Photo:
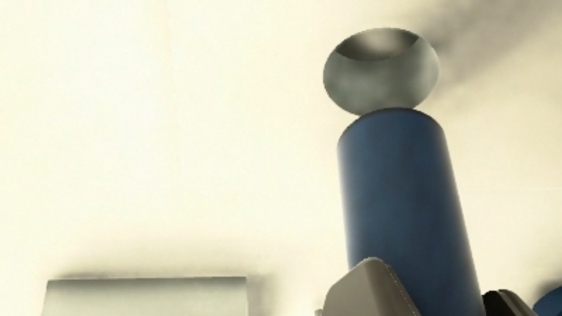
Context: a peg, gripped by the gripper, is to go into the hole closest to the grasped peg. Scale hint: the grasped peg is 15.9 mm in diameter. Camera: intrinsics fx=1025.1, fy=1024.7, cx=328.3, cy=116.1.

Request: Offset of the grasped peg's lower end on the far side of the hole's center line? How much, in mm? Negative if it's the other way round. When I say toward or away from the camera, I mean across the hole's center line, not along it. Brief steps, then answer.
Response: Leading end at (391, 147), hole at (381, 74)
Gap along the axis ≈ 11.3 mm
Pushed straight in, it lands at (383, 95)
Its miss has a component of 21.1 px farther from the camera
Scale that way ≈ 5.08 px/mm
Offset = 21.1 / 5.08 = 4.2 mm
Answer: +4.2
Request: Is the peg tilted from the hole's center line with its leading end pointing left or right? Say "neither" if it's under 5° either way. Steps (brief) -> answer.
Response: Leading end at (391, 147)
20 mm back along its center line: (408, 252)
If it were straight, that would be at (407, 253)
The difference has a component of 1.3 px right
At about 7.8 px/mm, that's 1.3 / 7.8 = 0.2 mm
Its tail end leans asin(0.2 / 20) = 1° that way, so its leading end points left
Answer: neither
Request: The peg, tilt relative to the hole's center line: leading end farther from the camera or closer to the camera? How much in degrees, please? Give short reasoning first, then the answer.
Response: If it were straight, the peg would be seen about 44° from end-on
It's seen about 43° from end-on
Its tail end leans 44 - 43 = 1° closer to the camera, so its leading end points farther from the camera
Answer: 1° farther
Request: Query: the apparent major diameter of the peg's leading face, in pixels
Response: 111
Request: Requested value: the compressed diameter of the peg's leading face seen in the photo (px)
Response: 80
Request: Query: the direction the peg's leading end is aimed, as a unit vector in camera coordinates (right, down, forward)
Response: [-0.06, -0.66, 0.75]
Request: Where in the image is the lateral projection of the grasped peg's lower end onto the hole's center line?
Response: (389, 125)
